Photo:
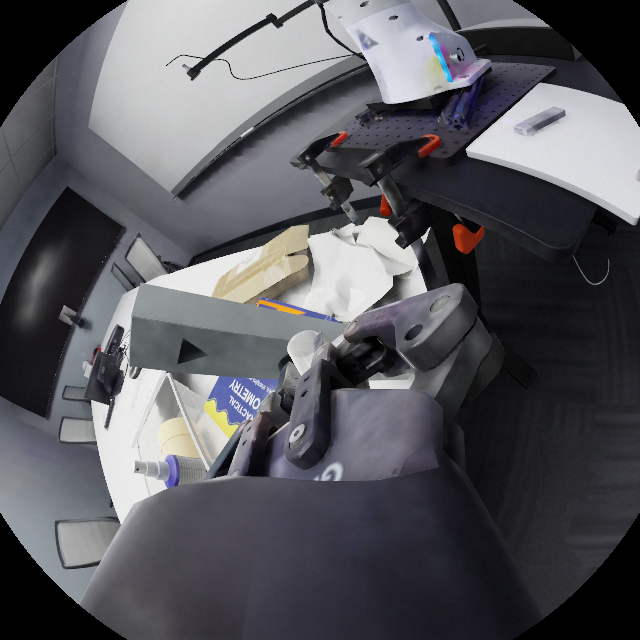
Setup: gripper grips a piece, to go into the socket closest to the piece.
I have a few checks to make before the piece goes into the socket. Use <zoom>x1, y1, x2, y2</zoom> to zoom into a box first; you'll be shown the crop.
<zoom>260, 290, 370, 400</zoom>
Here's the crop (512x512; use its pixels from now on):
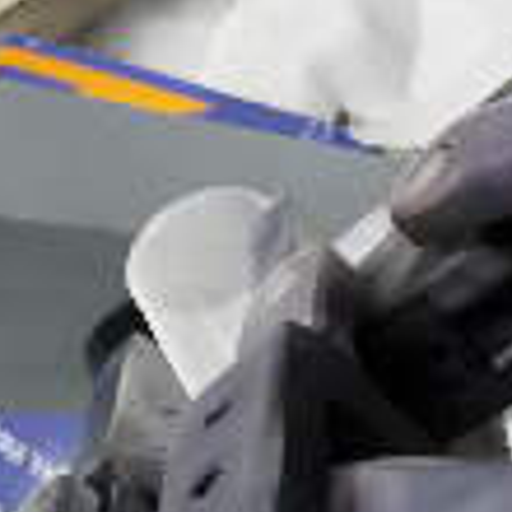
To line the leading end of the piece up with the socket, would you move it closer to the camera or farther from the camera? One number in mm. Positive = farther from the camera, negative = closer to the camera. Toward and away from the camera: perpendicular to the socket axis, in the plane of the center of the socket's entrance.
+18
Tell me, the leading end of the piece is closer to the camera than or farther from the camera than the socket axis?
Closer
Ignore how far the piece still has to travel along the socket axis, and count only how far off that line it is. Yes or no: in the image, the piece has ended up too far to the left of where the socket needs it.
No
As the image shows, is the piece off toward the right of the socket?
Yes
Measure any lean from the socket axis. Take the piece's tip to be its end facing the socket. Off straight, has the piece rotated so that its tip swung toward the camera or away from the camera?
Away from the camera
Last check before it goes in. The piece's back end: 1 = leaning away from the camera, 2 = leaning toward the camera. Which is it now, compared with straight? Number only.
2
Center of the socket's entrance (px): (160, 341)
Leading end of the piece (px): (206, 255)
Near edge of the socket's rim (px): (134, 295)
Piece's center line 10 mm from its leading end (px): (232, 299)
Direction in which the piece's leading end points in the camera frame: [-0.40, -0.55, 0.74]
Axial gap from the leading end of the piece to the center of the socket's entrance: 4 mm
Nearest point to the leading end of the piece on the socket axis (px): (169, 359)
